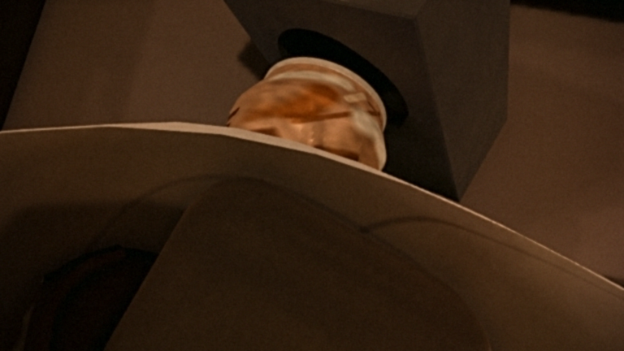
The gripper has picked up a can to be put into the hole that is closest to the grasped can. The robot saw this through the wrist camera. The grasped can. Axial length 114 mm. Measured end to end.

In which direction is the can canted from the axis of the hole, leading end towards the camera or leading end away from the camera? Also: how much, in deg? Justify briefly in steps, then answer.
If it were straight, the can would be seen about 72° from end-on
It's seen about 53° from end-on
Its tail end leans 72 - 53 = 19° towards the camera, so its leading end points away from the camera
Answer: Away, 19°
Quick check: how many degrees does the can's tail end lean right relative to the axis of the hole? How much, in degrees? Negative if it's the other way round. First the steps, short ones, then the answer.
Leading end at (323, 106)
10 mm back along its center line: (315, 124)
If it were straight, that would be at (311, 125)
The difference has a component of 3.4 px right
At about 2.39 px/mm, that's 3.4 / 2.39 = 1.4 mm
Its tail end leans asin(1.4 / 10) = 8° that way, so its leading end points left
Answer: 8
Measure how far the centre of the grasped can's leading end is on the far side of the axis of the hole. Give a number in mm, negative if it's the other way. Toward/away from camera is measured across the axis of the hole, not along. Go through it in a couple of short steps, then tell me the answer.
Leading end at (323, 106), hole at (341, 84)
Gap along the axis ≈ 13.9 mm
Pushed straight in, it lands at (340, 80)
Its miss has a component of 2.9 px towards the camera
Scale that way ≈ 0.89 px/mm
Offset = 2.9 / 0.89 = 3.3 mm
Answer: -3.3
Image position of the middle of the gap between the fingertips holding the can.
(275, 208)
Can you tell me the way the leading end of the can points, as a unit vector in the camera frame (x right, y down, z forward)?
[0.34, -0.82, 0.46]
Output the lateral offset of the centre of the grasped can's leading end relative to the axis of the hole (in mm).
3.3 mm
